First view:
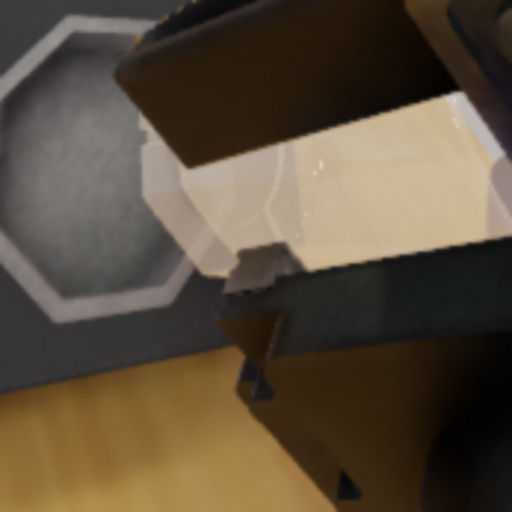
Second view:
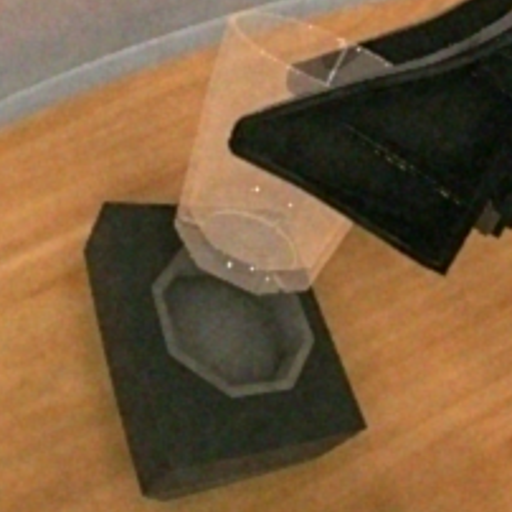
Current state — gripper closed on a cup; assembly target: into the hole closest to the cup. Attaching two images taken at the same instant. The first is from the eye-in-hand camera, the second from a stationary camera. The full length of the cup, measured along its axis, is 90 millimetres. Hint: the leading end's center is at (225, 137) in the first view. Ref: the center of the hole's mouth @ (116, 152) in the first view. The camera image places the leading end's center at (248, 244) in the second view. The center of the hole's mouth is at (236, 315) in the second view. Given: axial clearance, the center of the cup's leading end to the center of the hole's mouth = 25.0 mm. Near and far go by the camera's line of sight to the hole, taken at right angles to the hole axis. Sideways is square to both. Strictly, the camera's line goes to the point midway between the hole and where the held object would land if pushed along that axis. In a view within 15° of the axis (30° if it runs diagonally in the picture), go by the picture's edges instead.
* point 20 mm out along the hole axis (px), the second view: (257, 291)
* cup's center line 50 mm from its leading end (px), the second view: (292, 147)
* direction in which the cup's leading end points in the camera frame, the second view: [-0.43, 0.70, 0.57]
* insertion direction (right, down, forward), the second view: [-0.56, 0.48, 0.67]
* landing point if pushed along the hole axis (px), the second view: (224, 275)
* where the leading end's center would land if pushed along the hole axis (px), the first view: (182, 150)
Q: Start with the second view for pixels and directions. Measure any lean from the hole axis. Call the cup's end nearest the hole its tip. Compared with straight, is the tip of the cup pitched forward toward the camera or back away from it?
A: The tip is pitched forward toward the camera.
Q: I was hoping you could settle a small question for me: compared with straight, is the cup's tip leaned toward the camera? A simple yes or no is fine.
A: Yes
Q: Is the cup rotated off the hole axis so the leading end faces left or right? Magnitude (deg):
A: right, 13°
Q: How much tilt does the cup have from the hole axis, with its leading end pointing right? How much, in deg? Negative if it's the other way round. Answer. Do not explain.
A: 13
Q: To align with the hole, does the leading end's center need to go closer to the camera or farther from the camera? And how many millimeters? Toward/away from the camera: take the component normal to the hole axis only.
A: closer, 13.6 mm
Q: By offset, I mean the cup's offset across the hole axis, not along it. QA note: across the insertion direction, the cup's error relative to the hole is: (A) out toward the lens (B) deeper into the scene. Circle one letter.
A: B
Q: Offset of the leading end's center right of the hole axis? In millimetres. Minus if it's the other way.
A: -16.0
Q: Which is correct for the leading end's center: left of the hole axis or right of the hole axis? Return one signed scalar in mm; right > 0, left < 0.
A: -16.0
